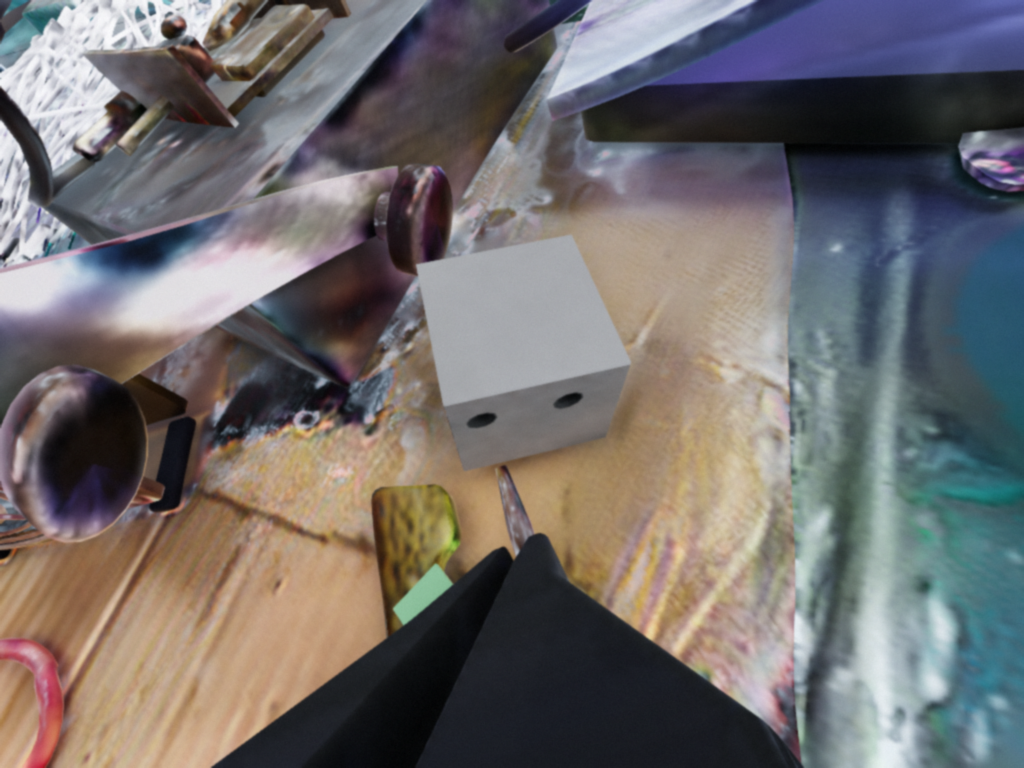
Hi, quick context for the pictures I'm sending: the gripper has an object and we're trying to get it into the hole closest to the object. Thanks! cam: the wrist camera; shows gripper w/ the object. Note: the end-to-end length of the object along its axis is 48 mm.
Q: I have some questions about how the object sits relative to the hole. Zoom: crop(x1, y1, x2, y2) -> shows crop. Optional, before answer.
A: crop(390, 380, 590, 580)
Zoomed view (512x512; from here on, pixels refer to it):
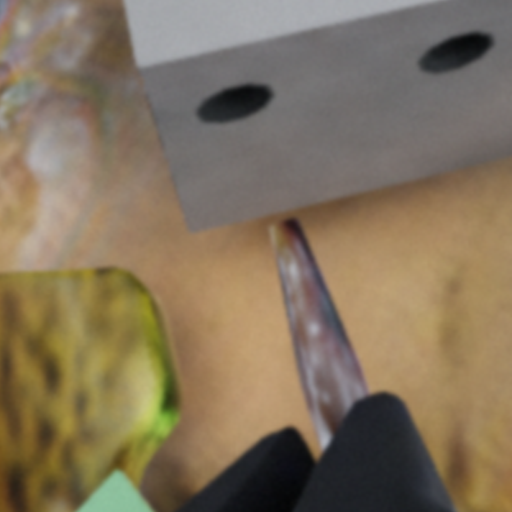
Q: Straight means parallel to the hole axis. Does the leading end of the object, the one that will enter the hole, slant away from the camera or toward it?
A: toward
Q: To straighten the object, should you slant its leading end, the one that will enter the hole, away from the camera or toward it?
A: away
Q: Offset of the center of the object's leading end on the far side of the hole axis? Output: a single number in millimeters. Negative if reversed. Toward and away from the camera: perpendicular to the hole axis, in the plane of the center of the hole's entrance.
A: -2.0
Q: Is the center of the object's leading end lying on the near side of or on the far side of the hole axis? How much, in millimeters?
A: 2.0 mm to the near side
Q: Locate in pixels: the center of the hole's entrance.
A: (235, 103)
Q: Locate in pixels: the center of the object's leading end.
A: (283, 222)
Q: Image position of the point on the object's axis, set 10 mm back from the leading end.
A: (316, 328)
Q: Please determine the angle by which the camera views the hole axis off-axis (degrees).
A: 62
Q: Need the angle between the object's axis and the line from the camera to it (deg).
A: 71
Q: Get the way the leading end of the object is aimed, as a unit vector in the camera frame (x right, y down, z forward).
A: [-0.29, -0.83, 0.47]
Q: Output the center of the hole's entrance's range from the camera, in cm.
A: 11.6 cm
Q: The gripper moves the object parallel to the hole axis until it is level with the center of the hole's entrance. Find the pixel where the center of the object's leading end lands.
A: (250, 90)
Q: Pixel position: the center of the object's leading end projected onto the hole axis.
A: (266, 235)
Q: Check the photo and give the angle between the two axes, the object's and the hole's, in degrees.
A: 4
